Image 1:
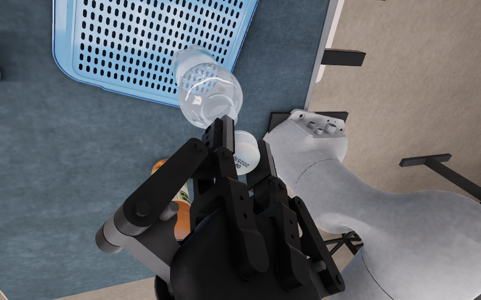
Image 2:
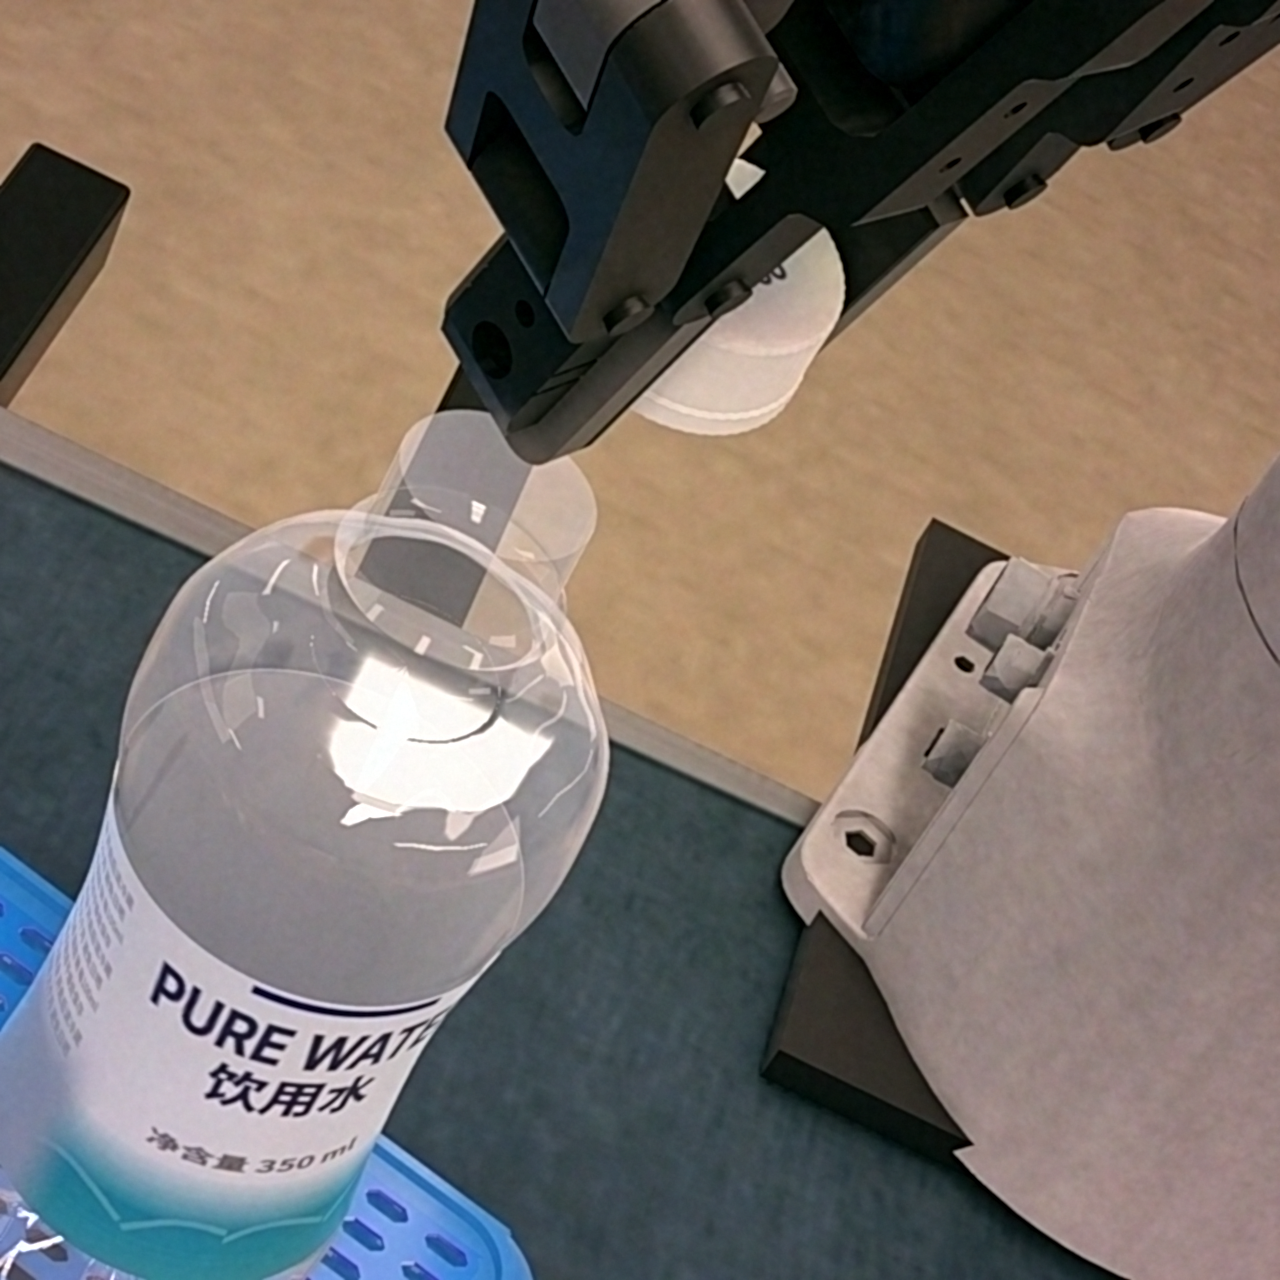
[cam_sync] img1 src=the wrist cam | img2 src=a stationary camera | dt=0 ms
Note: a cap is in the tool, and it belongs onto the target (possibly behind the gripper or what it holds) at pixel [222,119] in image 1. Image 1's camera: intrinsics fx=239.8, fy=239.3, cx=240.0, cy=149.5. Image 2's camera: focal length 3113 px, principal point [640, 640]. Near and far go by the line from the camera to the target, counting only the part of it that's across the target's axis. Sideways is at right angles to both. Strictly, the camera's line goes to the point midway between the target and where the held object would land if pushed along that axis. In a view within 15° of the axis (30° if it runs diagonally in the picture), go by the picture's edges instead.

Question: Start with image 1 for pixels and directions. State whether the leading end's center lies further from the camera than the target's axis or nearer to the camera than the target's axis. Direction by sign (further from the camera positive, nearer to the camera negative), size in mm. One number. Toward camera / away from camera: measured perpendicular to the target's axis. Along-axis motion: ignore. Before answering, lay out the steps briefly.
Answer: Image 1: leading end at [237, 147], target at [222, 119]
Image 2: leading end at [676, 327], target at [499, 484]
Let g be the gap along the axis, d the offset away from image 1's camera, and s the offset to the right in image 1
s ≈ -1.1 mm
In image 1 it looks 23.4 mm out along the axis: 0.49 g + 0.87 d + 0.01 s = 23.4
In image 2 it looks 25.0 mm out along the axis: 0.78 g + 0.33 d + 0.53 s = 25.0
Solving: g = 28.1 mm, d = 11.1 mm
So: +11.1
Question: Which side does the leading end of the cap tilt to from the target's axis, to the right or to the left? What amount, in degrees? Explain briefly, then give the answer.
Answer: Leading end at [237, 147]
10 mm back along its center line: [238, 155]
If it were straight, that would be at [241, 155]
The difference has a component of 2.2 px to the left
At about 1.41 px/mm, that's 2.2 / 1.41 = 1.6 mm
Its rear end leans asin(1.6 / 10) = 9° that way, so its leading end points to the right
So: Right, 9 degrees
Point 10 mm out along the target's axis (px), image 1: [225, 124]
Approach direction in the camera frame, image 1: [-0.30, -0.54, 0.79]
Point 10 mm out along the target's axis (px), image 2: [529, 424]
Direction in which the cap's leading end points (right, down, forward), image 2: [-0.39, 0.54, 0.75]
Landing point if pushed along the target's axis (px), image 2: [584, 499]
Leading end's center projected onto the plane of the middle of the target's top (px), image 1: [227, 129]
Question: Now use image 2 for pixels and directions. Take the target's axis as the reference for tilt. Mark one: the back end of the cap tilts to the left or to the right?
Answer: right
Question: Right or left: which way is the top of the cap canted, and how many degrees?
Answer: Right, 3 degrees
